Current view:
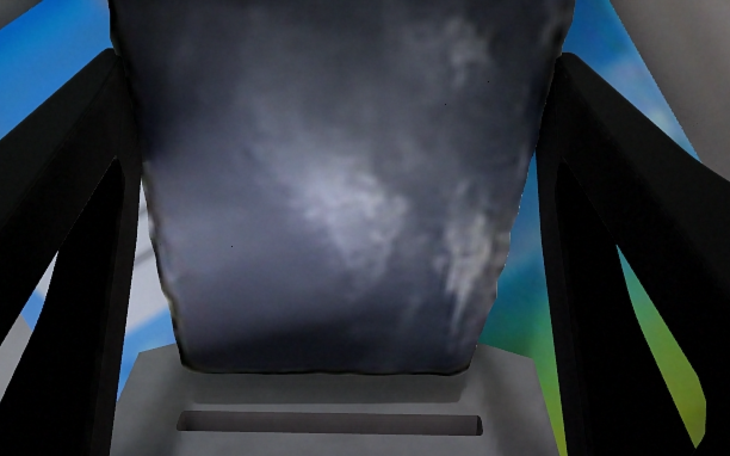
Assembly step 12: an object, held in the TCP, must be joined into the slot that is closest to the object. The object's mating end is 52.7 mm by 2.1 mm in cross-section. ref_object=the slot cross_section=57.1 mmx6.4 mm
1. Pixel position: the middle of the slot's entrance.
[329, 423]
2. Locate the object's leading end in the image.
[327, 373]
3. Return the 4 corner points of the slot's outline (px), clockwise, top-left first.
[181, 410], [480, 415], [484, 436], [174, 430]
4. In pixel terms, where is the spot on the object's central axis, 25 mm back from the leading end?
[328, 282]
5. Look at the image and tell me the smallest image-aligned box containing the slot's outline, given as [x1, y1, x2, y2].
[174, 410, 484, 436]
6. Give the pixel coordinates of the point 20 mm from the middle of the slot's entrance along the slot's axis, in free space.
[329, 331]
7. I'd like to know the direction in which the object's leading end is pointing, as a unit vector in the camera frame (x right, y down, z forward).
[-0.03, 0.69, 0.72]
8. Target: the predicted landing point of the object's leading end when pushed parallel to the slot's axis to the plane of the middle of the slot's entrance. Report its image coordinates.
[328, 424]
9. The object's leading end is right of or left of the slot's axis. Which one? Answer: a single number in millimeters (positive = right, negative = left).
0
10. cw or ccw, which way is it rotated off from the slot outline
ccw
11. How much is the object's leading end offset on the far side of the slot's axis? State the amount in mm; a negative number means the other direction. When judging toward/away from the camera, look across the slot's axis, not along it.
0
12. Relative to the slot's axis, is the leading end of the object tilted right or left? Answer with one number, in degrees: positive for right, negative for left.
-1
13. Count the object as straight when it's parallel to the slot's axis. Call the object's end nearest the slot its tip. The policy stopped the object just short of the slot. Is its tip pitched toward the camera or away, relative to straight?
Its tip is pitched away from the camera.
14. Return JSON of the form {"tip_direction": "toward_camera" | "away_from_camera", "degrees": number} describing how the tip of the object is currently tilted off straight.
{"tip_direction": "away_from_camera", "degrees": 21}
